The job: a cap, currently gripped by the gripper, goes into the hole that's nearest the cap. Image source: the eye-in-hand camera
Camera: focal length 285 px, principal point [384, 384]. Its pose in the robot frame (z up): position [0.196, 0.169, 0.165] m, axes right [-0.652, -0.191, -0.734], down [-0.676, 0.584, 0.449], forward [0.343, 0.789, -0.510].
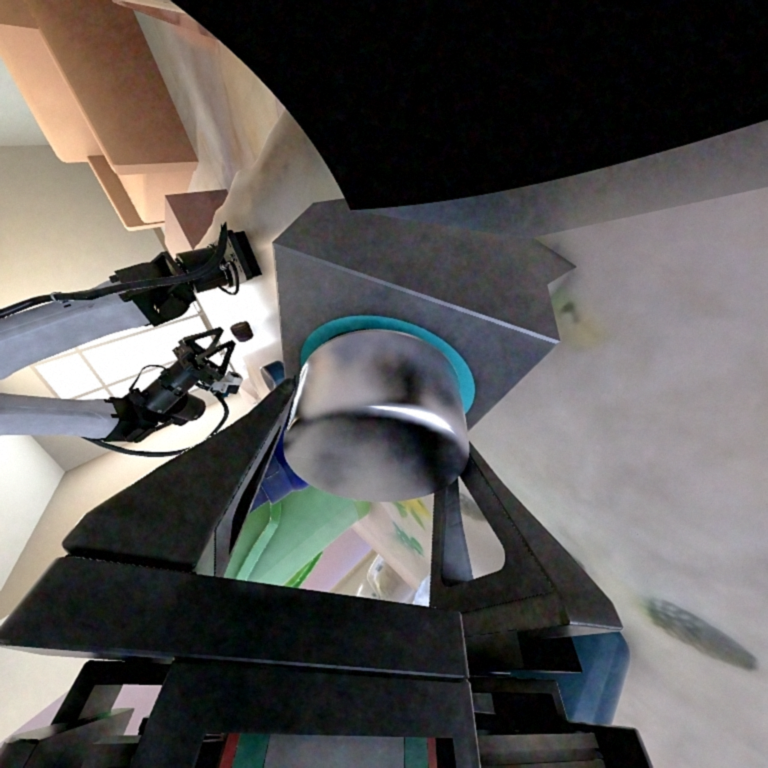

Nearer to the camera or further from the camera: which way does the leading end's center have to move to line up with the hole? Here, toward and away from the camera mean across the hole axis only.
further
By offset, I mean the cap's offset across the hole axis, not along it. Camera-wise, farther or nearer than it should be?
Nearer
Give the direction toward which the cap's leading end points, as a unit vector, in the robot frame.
[0.70, 0.14, -0.70]
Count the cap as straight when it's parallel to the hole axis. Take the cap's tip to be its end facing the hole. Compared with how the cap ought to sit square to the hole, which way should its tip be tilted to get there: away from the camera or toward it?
Toward it
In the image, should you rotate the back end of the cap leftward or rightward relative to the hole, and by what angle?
Leftward, 10°
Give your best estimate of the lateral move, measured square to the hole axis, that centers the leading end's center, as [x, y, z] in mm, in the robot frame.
[-1.0, 7.9, -0.7]
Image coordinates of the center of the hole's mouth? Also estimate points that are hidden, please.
[383, 387]
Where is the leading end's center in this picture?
[379, 392]
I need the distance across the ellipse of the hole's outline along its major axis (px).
151 px
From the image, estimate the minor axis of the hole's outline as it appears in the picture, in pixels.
93 px
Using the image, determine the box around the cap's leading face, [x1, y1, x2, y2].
[302, 327, 458, 437]
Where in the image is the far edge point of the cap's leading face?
[368, 436]
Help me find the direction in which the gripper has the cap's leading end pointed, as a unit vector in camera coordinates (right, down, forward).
[0.03, -0.70, 0.71]
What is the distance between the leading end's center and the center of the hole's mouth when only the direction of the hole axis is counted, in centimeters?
0.95 cm
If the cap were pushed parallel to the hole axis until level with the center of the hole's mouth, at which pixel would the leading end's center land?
[384, 377]
